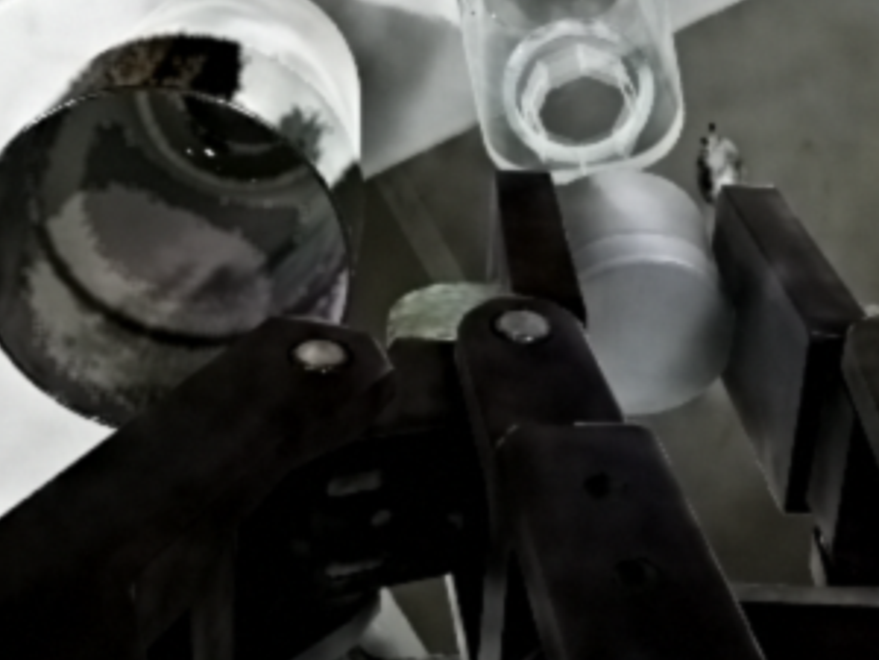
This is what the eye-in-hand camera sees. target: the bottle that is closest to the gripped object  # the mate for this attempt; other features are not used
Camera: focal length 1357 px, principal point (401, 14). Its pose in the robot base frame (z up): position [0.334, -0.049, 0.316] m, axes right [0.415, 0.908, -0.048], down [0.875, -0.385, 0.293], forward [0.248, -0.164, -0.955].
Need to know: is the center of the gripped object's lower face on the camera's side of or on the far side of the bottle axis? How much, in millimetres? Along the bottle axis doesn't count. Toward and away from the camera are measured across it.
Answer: Far side, 3.0 mm
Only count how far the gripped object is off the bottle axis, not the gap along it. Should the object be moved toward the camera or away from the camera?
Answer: toward the camera
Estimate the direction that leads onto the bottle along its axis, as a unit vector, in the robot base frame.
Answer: [0.00, 0.00, -1.00]
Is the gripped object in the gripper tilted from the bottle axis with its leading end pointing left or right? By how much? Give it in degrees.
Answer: Left, 0.3°
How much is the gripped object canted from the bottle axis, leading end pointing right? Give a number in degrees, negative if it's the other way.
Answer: -0.3
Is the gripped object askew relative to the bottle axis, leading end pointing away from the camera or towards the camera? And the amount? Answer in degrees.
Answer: Towards, 9.6°
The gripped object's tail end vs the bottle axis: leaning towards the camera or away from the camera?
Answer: Away
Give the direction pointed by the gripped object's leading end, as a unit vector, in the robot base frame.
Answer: [-0.16, 0.03, -0.99]
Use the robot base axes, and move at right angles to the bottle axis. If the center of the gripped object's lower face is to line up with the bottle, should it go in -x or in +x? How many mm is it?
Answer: -x, 3.1 mm
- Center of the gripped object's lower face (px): (615, 244)
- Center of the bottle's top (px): (584, 122)
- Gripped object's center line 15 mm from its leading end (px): (632, 320)
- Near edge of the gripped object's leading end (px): (598, 170)
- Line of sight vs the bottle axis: 22.1°
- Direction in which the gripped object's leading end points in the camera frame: [0.00, -0.44, 0.90]
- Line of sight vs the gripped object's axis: 36.8°
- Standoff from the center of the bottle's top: 34.9 mm
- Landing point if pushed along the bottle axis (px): (591, 140)
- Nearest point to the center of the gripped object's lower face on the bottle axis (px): (606, 224)
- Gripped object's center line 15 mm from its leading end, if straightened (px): (628, 302)
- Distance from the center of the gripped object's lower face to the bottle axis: 3.1 mm
